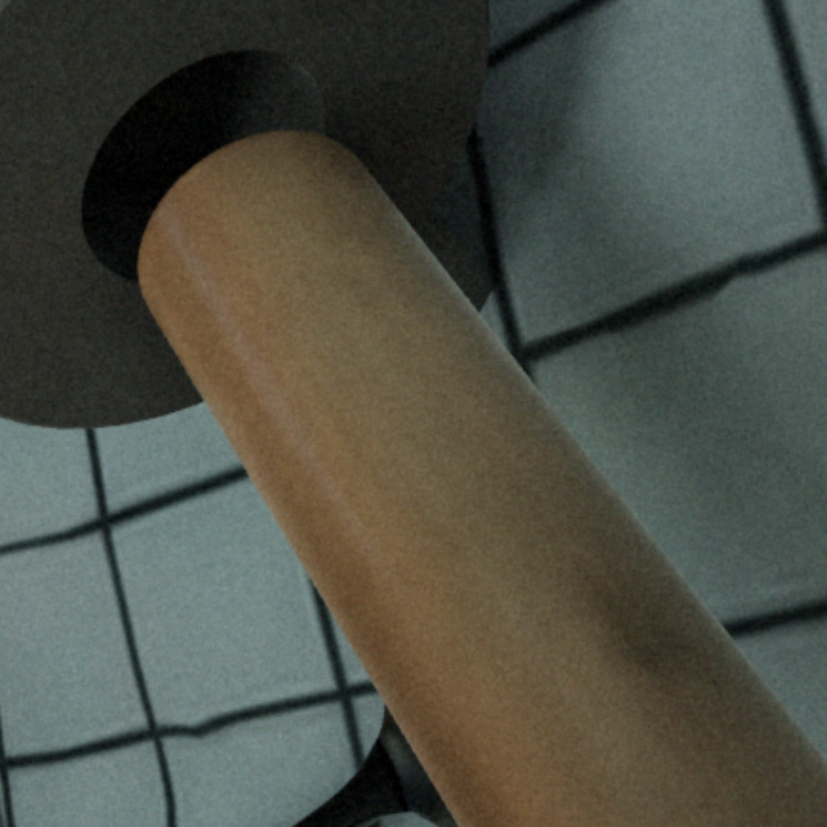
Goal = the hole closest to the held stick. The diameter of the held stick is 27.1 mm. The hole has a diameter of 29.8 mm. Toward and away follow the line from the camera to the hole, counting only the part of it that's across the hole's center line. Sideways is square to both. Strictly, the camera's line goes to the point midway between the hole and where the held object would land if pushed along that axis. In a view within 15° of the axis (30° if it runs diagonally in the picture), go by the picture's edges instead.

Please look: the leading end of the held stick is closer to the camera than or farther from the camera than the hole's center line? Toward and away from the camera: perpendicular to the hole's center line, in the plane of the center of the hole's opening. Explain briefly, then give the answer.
Leading end at (252, 233), hole at (206, 171)
Gap along the axis ≈ 7.2 mm
Pushed straight in, it lands at (219, 194)
Its miss has a component of 25.9 px farther from the camera
Scale that way ≈ 6.16 px/mm
Offset = 25.9 / 6.16 = 4.2 mm
Answer: Farther
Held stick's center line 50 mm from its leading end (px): (472, 555)
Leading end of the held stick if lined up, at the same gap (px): (239, 210)
